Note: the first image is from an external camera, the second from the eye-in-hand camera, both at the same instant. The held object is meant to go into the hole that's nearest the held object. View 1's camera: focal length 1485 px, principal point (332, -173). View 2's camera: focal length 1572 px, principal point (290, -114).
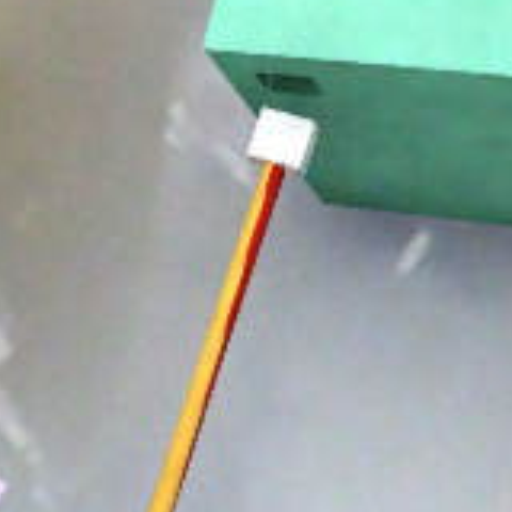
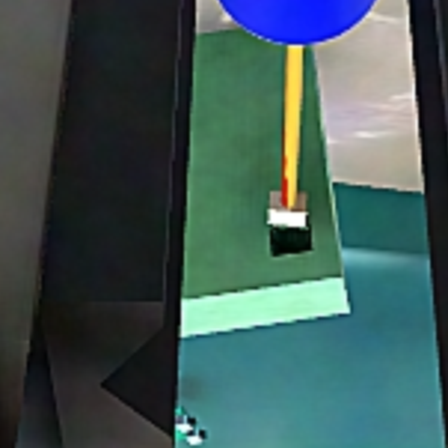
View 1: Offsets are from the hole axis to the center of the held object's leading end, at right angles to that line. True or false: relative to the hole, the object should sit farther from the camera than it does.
False
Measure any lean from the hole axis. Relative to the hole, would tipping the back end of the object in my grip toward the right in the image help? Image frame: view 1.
Yes
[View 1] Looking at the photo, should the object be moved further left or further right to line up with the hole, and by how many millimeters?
Further left, 1.0 mm
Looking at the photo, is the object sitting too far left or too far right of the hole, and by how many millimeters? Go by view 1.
Too far right, 1.0 mm
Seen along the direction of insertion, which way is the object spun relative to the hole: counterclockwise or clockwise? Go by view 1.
It's spun clockwise.
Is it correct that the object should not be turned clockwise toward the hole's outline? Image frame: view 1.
Yes
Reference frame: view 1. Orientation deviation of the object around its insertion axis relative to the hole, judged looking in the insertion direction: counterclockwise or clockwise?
clockwise
